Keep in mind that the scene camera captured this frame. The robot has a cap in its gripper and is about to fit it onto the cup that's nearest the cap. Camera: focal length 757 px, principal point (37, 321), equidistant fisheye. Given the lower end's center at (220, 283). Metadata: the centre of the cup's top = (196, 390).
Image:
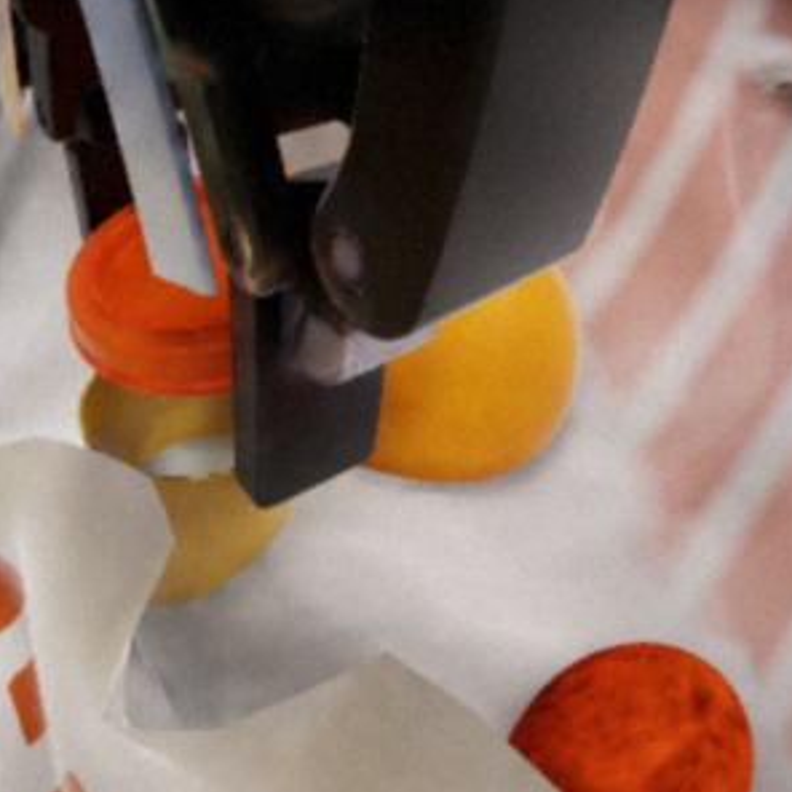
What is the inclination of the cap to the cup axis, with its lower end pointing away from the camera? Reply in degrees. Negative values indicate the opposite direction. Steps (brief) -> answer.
Lower end at (220, 283)
10 mm back along its center line: (205, 232)
If it were straight, that would be at (211, 228)
The difference has a component of 2.2 px nearer to the camera
At about 2.72 px/mm, that's 2.2 / 2.72 = 0.8 mm
Its back end leans asin(0.8 / 10) = 5° that way, so its lower end points further from the camera
Final answer: 5
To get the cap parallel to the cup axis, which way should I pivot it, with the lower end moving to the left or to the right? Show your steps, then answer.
Lower end at (220, 283)
10 mm back along its center line: (205, 232)
If it were straight, that would be at (211, 228)
The difference has a component of 6.6 px to the left
At about 6.3 px/mm, that's 6.6 / 6.3 = 1.0 mm
Its back end leans asin(1.0 / 10) = 6° that way, so its lower end points to the right
Final answer: Left
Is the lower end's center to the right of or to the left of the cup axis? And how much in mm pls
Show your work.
Lower end at (220, 283), cup at (196, 390)
Gap along the axis ≈ 22.3 mm
Pushed straight on, it lands at (234, 390)
Its miss has a component of 37.6 px to the right
Scale that way ≈ 5.49 px/mm
Offset = 37.6 / 5.49 = 6.8 mm
Final answer: 6.8 mm right
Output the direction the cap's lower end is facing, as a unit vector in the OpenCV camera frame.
[0.35, 0.77, 0.53]
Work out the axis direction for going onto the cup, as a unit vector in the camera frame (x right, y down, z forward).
[0.24, 0.84, 0.49]
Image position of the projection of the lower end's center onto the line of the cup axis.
(178, 285)
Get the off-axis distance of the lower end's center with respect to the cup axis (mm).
7.0
